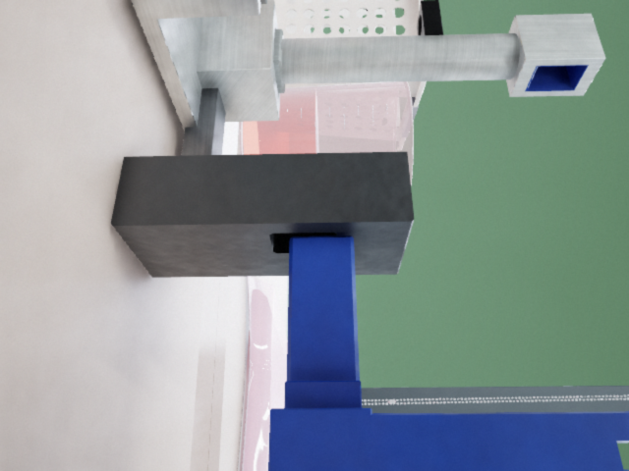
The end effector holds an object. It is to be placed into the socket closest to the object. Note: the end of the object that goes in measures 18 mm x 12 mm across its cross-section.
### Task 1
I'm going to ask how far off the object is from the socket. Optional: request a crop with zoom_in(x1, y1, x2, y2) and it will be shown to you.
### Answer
zoom_in(110, 151, 430, 471)
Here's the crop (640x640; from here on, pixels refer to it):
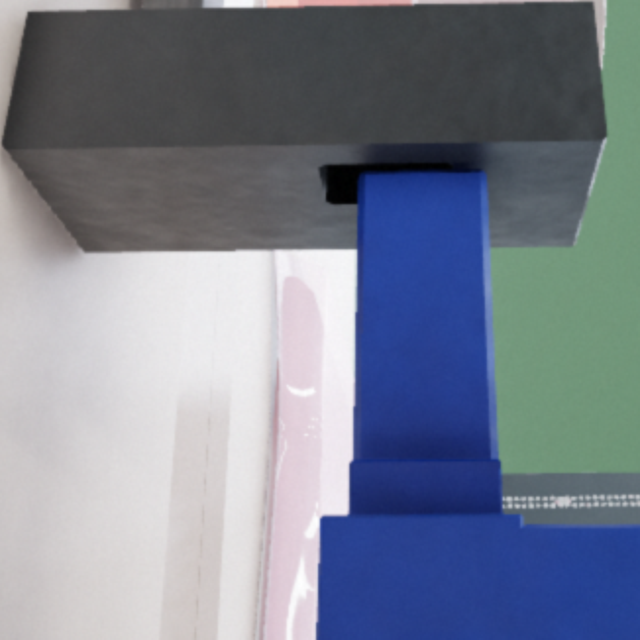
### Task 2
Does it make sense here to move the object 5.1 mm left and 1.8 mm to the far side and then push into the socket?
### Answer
Yes. It's already straight, so go ahead.
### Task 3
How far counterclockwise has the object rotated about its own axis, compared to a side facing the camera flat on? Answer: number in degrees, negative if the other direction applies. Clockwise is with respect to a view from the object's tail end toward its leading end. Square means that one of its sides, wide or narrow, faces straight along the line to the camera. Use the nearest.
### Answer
1
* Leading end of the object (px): (423, 185)
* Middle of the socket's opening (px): (387, 184)
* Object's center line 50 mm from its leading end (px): (426, 550)
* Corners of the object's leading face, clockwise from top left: (357, 167), (486, 165), (483, 202), (363, 204)
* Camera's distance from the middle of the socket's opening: 15.5 cm
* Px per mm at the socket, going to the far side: 3.0
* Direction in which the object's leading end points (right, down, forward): [0.00, -0.89, 0.46]
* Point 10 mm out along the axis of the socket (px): (387, 247)
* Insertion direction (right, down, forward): [0.00, -0.89, 0.46]
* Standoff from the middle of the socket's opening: 1.2 mm
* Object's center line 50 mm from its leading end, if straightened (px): (426, 550)
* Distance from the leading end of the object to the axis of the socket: 5.5 mm
